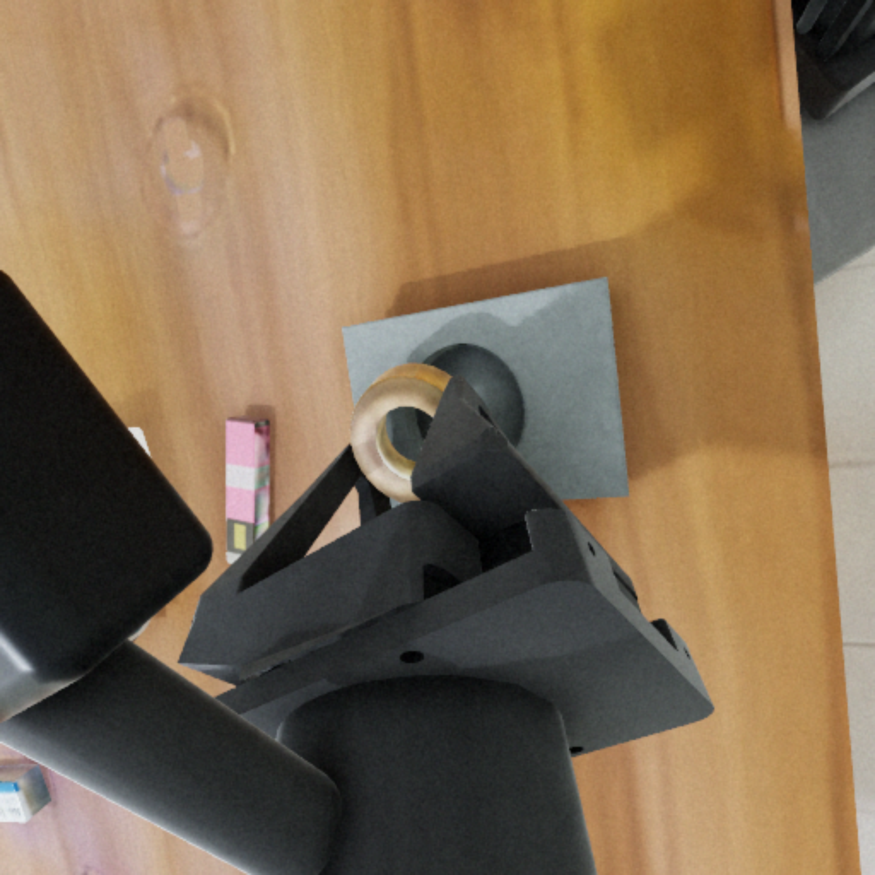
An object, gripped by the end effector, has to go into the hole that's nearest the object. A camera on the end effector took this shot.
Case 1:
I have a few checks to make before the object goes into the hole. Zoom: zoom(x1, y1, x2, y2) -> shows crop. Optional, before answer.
zoom(280, 200, 610, 530)
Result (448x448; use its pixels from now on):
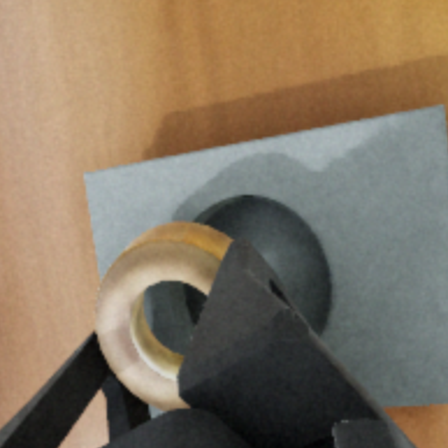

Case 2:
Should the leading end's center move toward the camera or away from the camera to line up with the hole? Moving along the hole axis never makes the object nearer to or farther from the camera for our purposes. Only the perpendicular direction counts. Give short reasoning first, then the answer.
Leading end at (187, 309), hole at (246, 289)
Gap along the axis ≈ 10.7 mm
Pushed straight in, it lands at (201, 304)
Its miss has a component of 47.7 px away from the camera
Scale that way ≈ 3.48 px/mm
Offset = 47.7 / 3.48 = 13.7 mm
Answer: Toward

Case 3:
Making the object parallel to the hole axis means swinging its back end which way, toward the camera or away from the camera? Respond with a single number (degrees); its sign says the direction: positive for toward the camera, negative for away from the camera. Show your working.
Leading end at (187, 309)
10 mm back along its center line: (179, 324)
If it were straight, that would be at (173, 315)
The difference has a component of 1.9 px toward the camera
At about 3.71 px/mm, that's 1.9 / 3.71 = 0.5 mm
Its back end leans asin(0.5 / 10) = 3° that way, so its leading end points away from the camera
Answer: -3
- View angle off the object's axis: 24 degrees
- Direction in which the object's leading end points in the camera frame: [0.18, -0.37, 0.91]
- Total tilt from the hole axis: 16 degrees
